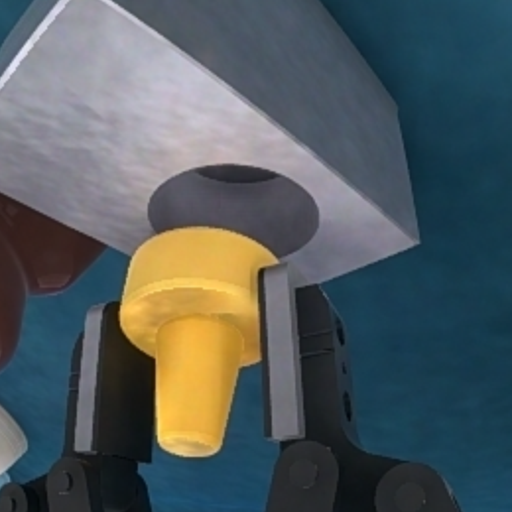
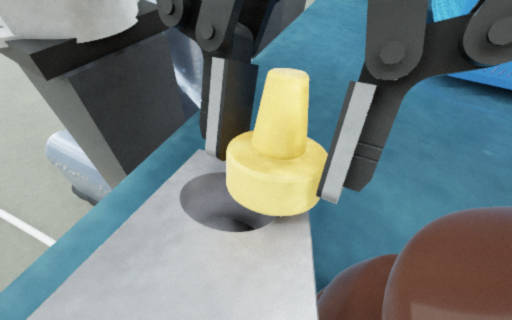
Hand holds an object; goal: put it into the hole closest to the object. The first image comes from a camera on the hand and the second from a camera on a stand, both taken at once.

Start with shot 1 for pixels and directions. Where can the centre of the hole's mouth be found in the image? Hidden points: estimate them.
(233, 220)
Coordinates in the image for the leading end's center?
(207, 275)
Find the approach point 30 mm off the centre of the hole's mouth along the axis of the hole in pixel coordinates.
(225, 342)
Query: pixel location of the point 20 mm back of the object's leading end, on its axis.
(199, 345)
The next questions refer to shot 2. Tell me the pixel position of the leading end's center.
(273, 184)
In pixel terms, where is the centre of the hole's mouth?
(230, 196)
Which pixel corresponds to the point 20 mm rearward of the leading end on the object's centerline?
(279, 141)
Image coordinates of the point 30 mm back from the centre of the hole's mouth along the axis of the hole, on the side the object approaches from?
(242, 126)
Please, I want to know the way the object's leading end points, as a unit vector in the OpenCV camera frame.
[-0.07, 0.86, 0.51]
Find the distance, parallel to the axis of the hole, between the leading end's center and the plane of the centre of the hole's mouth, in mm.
6.0 mm
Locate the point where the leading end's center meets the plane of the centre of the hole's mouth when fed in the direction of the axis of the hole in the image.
(270, 196)
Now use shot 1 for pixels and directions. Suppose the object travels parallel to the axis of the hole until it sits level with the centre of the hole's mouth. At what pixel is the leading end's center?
(208, 255)
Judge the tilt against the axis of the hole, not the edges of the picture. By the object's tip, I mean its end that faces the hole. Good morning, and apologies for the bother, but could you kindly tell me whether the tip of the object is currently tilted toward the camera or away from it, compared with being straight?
Away
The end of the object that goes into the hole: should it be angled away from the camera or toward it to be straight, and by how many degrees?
Toward the camera, 8°
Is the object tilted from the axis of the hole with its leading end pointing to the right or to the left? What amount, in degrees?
right, 1°
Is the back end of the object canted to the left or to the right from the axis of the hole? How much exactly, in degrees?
left, 1°
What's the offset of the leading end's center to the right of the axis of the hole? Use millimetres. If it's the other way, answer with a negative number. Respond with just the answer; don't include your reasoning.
-5.3
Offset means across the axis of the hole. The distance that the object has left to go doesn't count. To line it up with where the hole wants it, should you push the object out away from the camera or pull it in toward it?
Pull in
